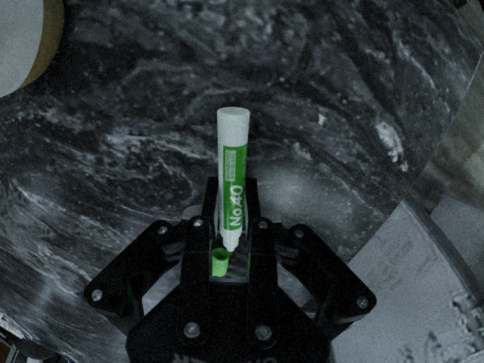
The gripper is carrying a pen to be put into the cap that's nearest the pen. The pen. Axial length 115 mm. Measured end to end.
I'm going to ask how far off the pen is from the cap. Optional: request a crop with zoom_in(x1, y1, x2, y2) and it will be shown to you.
zoom_in(190, 200, 290, 300)
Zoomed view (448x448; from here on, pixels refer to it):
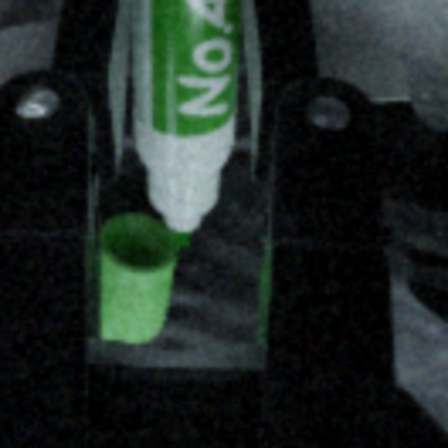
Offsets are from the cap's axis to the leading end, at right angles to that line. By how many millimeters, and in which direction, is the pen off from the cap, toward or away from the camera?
4.0 mm toward the camera
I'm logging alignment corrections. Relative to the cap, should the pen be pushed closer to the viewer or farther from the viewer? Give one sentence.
It should be pushed farther from the viewer.
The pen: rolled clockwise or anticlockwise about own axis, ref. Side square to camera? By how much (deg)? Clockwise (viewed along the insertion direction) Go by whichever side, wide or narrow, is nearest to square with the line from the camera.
Unclear from this view: somewhere between 21.0° clockwise and 8.0° anticlockwise. I'd look again from closer, or from another side.
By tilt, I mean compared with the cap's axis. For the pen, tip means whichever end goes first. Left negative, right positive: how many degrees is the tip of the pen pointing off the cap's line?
11.0°
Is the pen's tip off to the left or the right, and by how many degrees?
The right, 11.0°
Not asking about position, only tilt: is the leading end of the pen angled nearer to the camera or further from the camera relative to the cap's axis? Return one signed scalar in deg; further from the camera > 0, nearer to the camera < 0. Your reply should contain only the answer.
3.1
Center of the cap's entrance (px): (138, 242)
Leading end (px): (182, 240)
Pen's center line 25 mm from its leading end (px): (184, 144)
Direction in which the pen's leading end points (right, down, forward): [-0.04, 0.85, 0.53]
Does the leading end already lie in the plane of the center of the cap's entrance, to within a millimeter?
No
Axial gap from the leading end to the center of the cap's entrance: 8.3 mm
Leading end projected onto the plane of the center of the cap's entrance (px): (173, 268)
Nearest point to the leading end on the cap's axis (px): (146, 213)
